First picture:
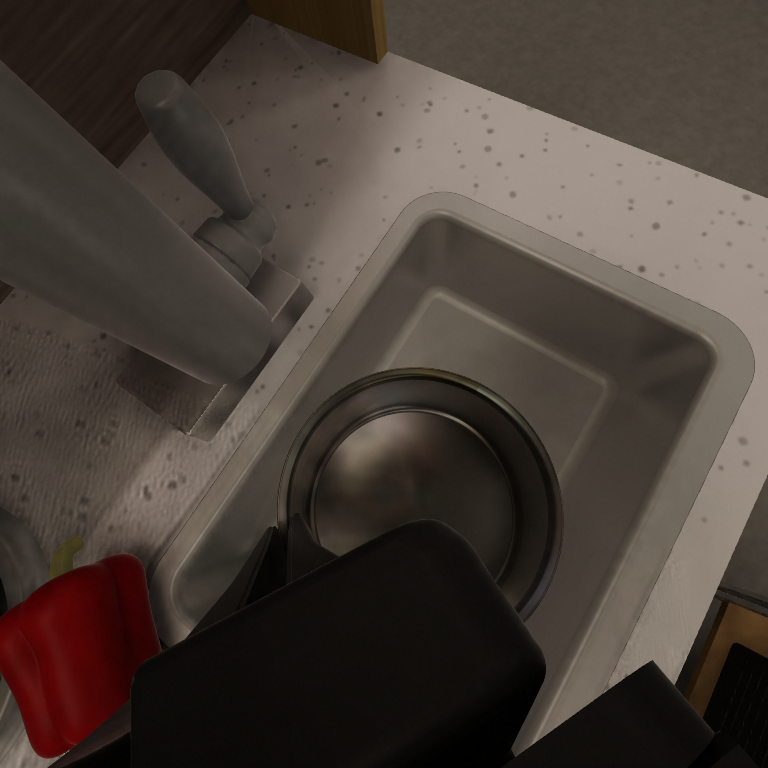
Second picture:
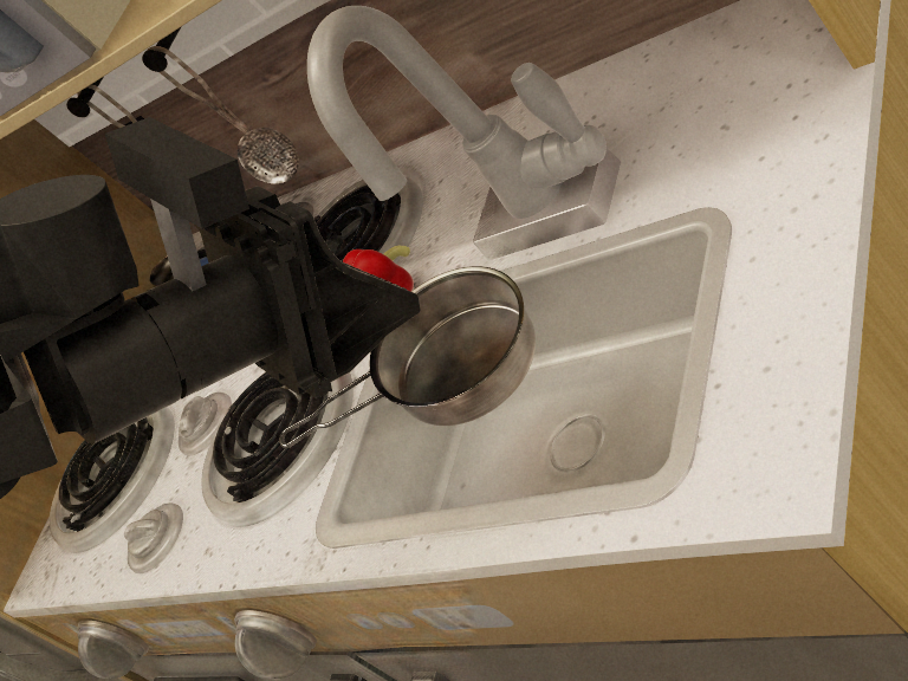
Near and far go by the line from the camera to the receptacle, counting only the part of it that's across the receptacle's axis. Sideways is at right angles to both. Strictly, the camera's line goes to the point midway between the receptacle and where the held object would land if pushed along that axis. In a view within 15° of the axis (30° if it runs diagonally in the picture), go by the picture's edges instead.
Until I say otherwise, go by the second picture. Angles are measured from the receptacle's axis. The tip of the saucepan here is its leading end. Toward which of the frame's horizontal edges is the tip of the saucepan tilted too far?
Toward the bottom edge

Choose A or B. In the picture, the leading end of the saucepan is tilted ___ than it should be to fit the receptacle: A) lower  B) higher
A

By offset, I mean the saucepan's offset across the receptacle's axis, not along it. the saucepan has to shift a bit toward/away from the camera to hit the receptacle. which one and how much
toward, 17.4 mm

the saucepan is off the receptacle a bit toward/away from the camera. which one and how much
away, 17.4 mm

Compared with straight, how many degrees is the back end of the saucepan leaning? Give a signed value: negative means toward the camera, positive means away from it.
-9°
